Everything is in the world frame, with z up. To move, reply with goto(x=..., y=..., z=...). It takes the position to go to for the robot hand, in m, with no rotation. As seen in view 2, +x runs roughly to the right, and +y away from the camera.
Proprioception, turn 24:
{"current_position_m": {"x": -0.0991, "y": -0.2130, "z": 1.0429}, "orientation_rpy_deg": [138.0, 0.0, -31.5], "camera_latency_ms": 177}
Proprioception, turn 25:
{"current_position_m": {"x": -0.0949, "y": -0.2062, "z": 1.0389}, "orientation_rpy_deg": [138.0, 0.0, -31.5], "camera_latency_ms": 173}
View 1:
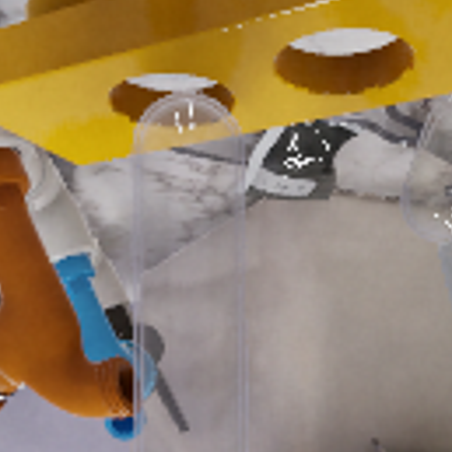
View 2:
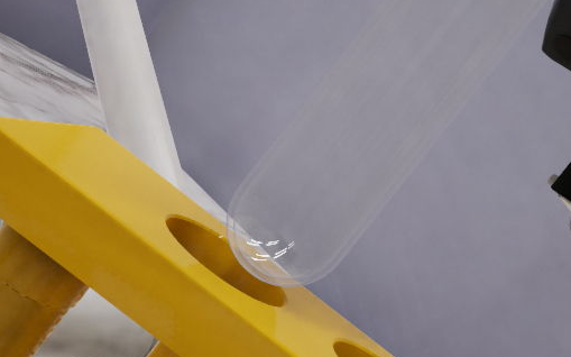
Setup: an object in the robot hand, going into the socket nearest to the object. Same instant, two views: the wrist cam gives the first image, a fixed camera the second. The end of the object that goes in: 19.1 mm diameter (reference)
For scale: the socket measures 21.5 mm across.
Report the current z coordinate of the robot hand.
1.0389 m
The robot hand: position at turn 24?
{"x": -0.0991, "y": -0.2130, "z": 1.0429}
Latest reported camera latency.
173 ms
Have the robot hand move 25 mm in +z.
goto(x=-0.0949, y=-0.2062, z=1.0639)
